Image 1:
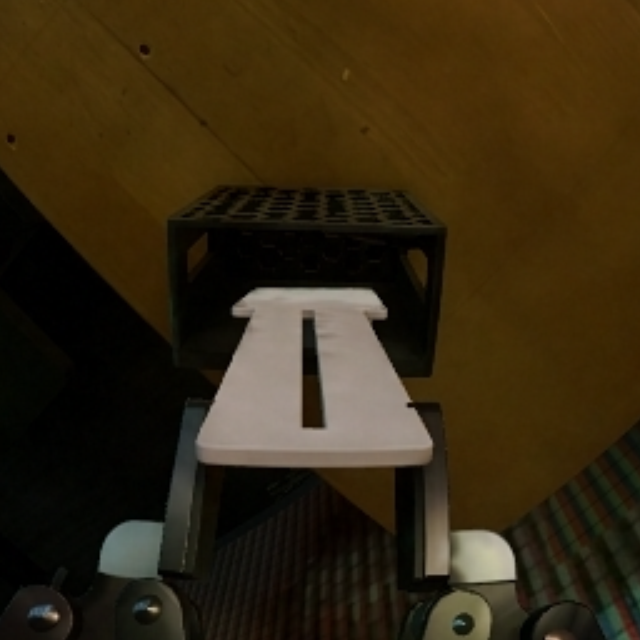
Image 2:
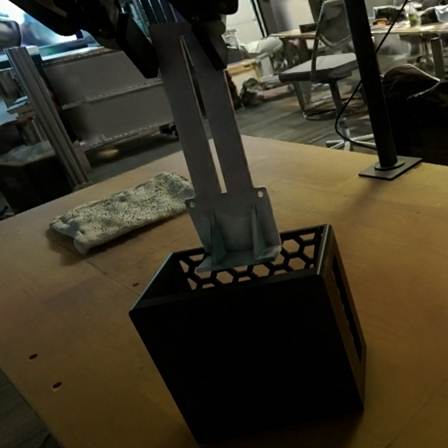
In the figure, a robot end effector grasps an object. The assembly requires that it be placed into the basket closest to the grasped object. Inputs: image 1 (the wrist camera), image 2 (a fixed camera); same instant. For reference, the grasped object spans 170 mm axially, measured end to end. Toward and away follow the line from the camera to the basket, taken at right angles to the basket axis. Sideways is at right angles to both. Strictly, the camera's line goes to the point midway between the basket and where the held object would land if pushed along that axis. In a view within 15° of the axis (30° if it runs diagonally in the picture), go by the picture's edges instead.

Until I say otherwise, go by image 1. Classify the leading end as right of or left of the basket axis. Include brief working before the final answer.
Leading end at [313, 317], basket at [303, 295]
Gap along the axis ≈ 4.4 mm
Pushed straight in, it lands at [314, 314]
Its miss has a component of 12.3 px right
Scale that way ≈ 2.09 px/mm
Offset = 12.3 / 2.09 = 5.9 mm
Final answer: Right
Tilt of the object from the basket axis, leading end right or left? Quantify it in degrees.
2 deg left
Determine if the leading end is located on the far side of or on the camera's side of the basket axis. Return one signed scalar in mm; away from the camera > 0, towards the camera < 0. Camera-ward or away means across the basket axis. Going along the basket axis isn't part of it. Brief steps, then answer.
Image 1: leading end at [313, 317], basket at [303, 295]
Image 2: leading end at [241, 260], basket at [239, 260]
Let g be the gap along the axis, d the offset away from image 1's camera, and s the offset to the right in image 1
s ≈ 5.9 mm
In image 1 it looks 9.7 mm out along the axis: 0.32 g + 0.95 d - 0.03 s = 9.7
In image 2 it looks -0.6 mm out along the axis: 0.9 g - 0.39 d - 0.19 s = -0.6
Solving: g = 4.4 mm, d = 8.9 mm
Final answer: 8.9
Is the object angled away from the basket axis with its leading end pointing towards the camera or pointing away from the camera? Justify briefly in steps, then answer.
If it were straight, the object would be seen about 21° from end-on
It's seen about 11° from end-on
Its tail end leans 21 - 11 = 10° towards the camera, so its leading end points away from the camera
Final answer: Away
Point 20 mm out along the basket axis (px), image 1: [301, 310]
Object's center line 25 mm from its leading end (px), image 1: [315, 328]
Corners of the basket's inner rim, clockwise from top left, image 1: [175, 226], [437, 233], [425, 359], [180, 349]
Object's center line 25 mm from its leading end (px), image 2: [233, 228]
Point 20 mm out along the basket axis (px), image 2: [230, 237]
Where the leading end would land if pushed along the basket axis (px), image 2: [243, 265]
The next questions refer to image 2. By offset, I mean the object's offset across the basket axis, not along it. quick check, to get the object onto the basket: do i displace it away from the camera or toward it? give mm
away from the camera, 10.6 mm
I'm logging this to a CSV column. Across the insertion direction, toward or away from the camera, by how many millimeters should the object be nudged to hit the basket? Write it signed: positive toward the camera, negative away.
-10.6
